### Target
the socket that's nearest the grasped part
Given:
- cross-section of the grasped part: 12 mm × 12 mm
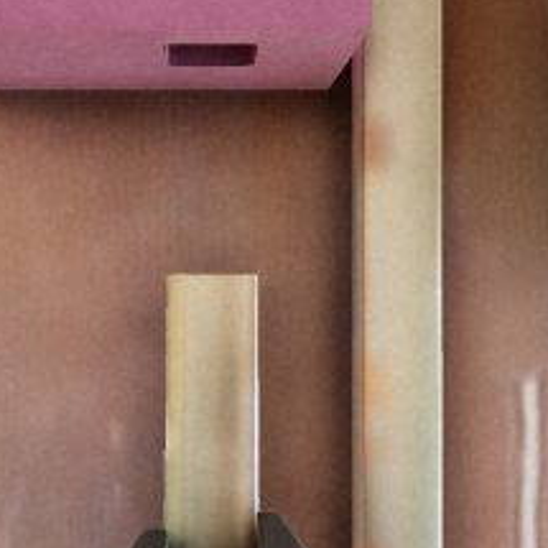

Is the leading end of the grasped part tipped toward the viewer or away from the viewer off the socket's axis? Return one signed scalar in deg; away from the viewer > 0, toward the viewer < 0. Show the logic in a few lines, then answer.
Leading end at (213, 279)
30 mm back along its center line: (212, 506)
If it were straight, that would be at (212, 499)
The difference has a component of 8.5 px toward the viewer
At about 2.11 px/mm, that's 8.5 / 2.11 = 4.0 mm
Its tail end leans asin(4.0 / 30) = 8° that way, so its leading end points away from the viewer
So: 8
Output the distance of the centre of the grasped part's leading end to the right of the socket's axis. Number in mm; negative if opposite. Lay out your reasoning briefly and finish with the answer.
Leading end at (213, 279), socket at (210, 55)
Gap along the axis ≈ 31.3 mm
Pushed straight in, it lands at (214, 52)
Its miss has a component of 3.9 px to the right
Scale that way ≈ 7.22 px/mm
Offset = 3.9 / 7.22 = 0.5 mm
So: 0.5
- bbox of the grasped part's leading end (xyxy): [167, 274, 259, 284]
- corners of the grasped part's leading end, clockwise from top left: (167, 274), (259, 274), (255, 284), (172, 284)
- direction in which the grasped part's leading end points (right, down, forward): [0.01, -0.99, 0.15]
